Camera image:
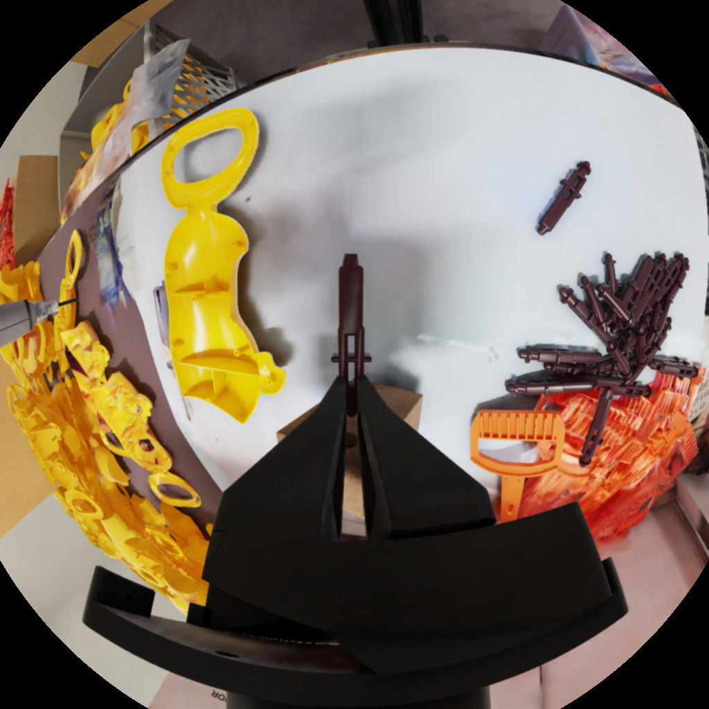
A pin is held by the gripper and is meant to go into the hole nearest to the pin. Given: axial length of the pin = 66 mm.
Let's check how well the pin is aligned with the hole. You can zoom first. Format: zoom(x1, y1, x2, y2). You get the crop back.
zoom(260, 320, 460, 520)
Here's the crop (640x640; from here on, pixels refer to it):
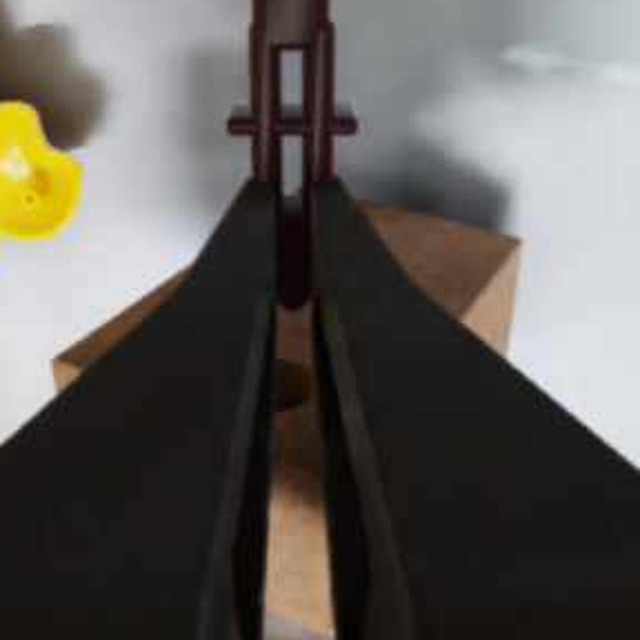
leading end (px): [293, 307]
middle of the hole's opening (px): [272, 384]
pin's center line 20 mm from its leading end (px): [292, 171]
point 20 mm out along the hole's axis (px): [271, 265]
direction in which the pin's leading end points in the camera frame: [0.00, 0.94, 0.35]
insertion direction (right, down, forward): [-0.01, 0.94, 0.35]
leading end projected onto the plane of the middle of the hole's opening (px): [292, 396]
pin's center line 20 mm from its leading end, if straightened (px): [293, 171]
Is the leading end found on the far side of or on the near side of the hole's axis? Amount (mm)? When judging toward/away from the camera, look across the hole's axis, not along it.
near side, 2.8 mm
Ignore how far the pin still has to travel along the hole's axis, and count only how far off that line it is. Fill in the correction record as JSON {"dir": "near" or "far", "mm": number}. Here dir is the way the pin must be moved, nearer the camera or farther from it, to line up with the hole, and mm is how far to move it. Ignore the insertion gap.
{"dir": "far", "mm": 2.8}
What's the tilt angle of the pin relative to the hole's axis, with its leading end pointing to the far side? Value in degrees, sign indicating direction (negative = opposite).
0
